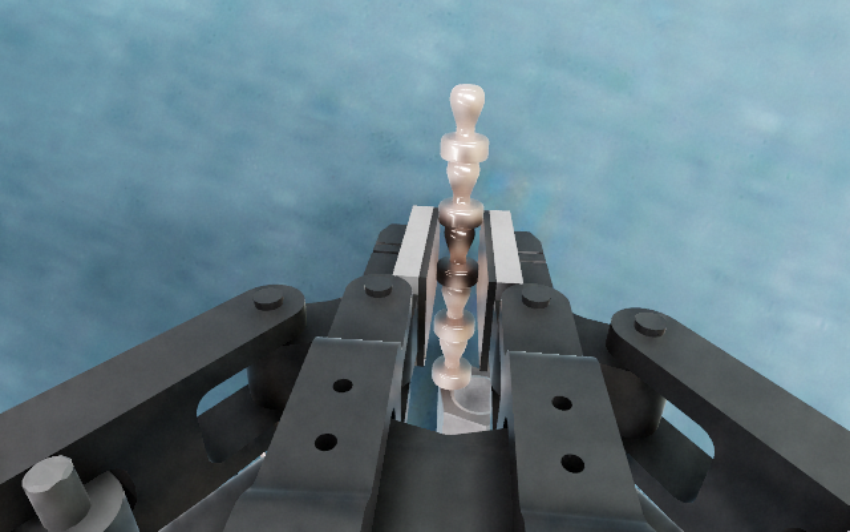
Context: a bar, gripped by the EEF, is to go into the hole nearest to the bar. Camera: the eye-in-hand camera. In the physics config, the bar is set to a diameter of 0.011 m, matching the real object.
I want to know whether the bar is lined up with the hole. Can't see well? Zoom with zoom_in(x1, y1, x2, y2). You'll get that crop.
zoom_in(330, 250, 550, 470)
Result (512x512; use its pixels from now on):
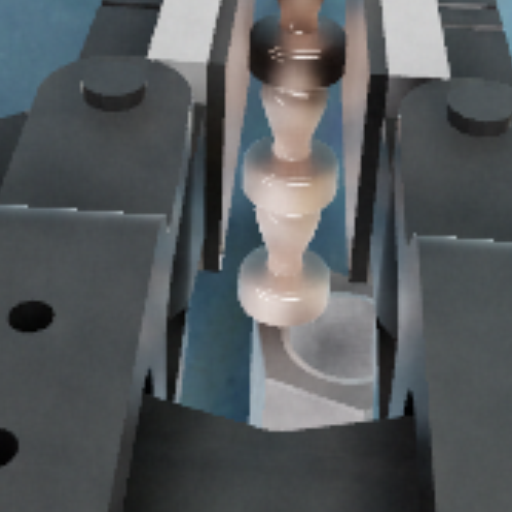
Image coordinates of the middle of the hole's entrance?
(345, 336)
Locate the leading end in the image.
(282, 300)
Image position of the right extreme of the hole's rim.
(403, 341)
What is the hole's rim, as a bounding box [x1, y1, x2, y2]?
[289, 296, 402, 378]
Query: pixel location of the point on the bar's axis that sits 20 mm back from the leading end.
(290, 161)
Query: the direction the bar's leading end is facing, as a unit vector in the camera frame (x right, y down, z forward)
[-0.02, 0.89, 0.45]
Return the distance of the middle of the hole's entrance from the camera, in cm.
15.3 cm
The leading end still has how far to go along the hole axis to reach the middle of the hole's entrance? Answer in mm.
1 mm
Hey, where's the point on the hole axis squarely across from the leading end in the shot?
(346, 328)
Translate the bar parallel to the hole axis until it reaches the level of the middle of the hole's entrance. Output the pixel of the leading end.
(282, 307)
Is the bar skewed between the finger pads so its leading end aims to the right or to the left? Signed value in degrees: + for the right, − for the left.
0
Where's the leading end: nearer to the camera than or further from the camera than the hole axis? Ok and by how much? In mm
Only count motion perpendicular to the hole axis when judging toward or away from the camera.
4 mm further
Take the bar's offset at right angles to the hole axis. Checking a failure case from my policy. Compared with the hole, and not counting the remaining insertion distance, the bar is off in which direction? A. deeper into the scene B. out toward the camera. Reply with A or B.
A
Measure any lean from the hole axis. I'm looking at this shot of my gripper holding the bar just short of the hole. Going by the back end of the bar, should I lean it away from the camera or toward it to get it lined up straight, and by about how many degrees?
Toward the camera, 3°
